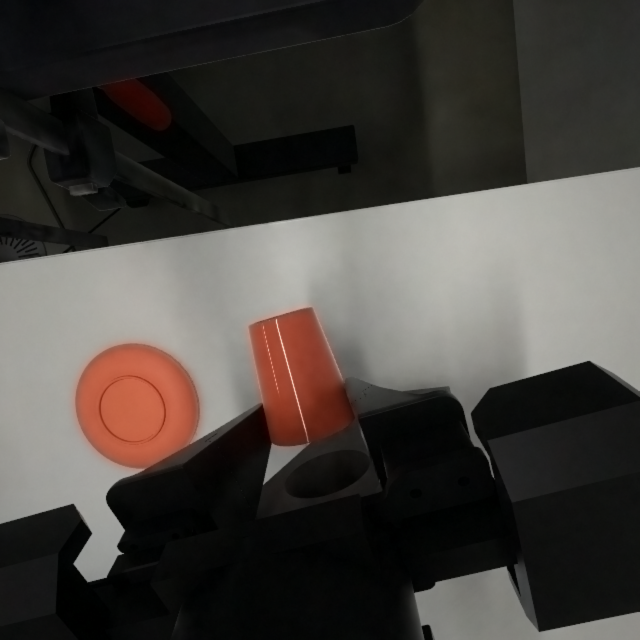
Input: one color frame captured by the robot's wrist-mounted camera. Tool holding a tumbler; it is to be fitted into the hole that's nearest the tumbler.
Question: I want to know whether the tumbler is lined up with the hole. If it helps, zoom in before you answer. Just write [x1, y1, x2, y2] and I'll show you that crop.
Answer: [140, 260, 420, 540]
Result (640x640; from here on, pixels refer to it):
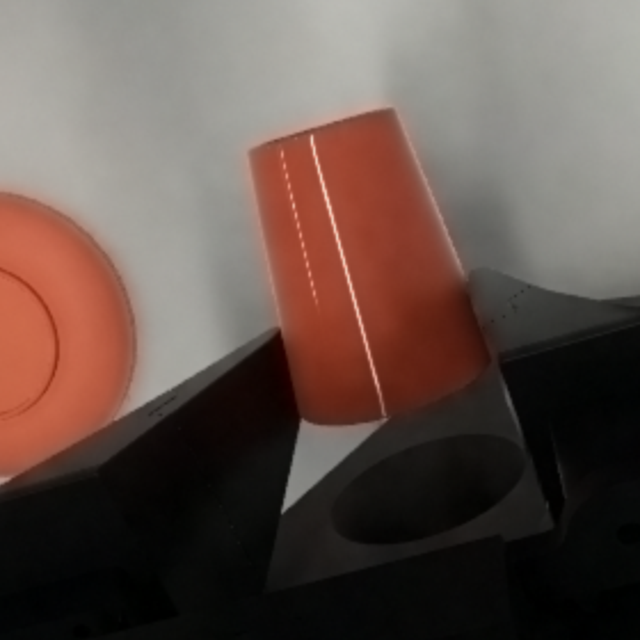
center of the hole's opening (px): (427, 484)
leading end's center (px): (397, 379)
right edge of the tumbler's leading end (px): (492, 348)
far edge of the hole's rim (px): (415, 445)
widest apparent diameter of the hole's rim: 205 px
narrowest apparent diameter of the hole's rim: 91 px
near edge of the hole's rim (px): (442, 532)
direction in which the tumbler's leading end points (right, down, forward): [0.28, 0.96, 0.06]
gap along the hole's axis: 24 mm
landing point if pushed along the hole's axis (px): (431, 488)
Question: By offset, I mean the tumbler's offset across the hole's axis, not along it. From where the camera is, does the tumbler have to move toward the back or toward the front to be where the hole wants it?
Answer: back
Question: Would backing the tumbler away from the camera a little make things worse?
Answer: No
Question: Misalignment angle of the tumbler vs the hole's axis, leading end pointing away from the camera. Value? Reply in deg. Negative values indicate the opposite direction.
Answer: -1.2
